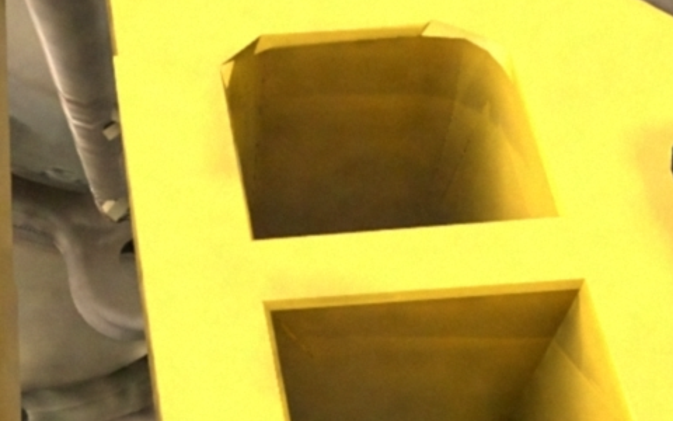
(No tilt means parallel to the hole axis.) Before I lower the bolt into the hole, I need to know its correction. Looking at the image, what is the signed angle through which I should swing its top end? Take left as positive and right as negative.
-10°
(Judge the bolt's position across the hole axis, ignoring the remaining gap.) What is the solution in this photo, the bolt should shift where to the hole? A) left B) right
B
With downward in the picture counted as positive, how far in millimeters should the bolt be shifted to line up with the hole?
+2.1 mm
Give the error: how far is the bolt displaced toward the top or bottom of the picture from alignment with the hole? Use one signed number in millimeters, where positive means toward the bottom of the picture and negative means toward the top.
-2.1 mm
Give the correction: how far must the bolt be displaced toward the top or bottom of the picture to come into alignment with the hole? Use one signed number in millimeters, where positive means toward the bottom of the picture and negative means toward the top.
+2.1 mm
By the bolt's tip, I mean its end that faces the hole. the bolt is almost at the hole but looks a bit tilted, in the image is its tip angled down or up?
its tip is angled up.
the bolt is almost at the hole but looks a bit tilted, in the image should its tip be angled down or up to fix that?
its tip should be angled down.
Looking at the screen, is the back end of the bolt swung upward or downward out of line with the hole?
downward
